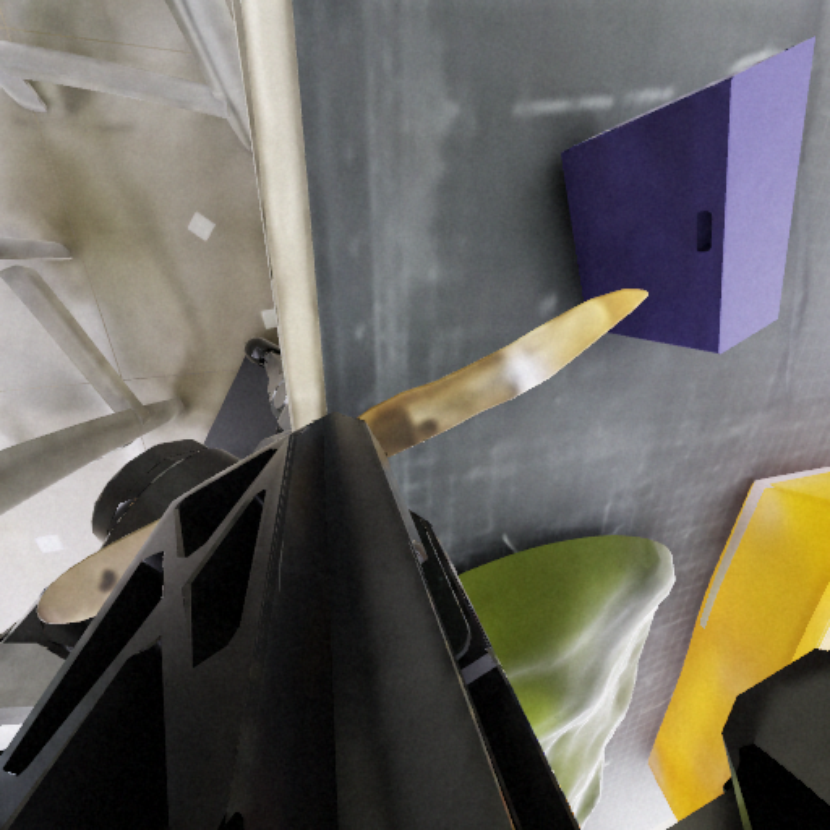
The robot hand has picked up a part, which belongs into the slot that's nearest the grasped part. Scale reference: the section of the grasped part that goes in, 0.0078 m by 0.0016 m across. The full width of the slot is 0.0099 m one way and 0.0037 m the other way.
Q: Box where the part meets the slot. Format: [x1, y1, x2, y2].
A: [480, 130, 800, 450]
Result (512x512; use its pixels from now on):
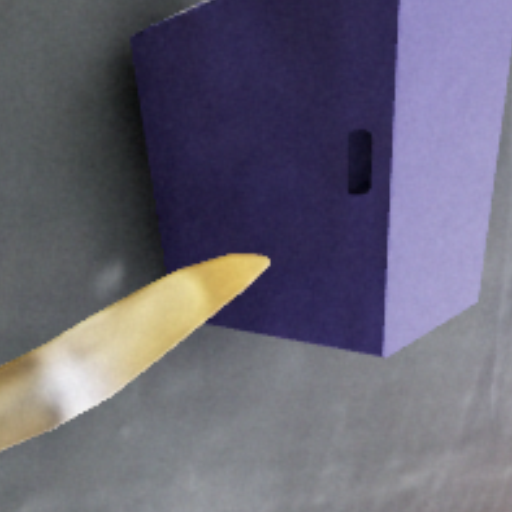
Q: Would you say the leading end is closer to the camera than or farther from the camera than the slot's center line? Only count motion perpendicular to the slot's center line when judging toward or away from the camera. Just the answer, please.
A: Closer
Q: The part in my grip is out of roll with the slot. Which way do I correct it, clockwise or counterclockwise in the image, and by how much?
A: Clockwise, by 21°.
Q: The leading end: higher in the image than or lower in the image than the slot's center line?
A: Lower
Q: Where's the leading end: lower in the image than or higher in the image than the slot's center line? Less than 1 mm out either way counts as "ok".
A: Lower
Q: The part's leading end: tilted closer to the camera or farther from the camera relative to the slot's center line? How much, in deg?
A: Closer, 10°
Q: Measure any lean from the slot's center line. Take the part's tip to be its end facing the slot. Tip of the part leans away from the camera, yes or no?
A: No
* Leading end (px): (271, 257)
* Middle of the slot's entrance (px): (359, 163)
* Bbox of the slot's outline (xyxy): [347, 129, 372, 195]
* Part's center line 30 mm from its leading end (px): (78, 358)
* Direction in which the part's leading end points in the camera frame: [0.88, -0.46, -0.06]
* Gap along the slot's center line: 27.8 mm
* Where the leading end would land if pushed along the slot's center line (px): (419, 173)
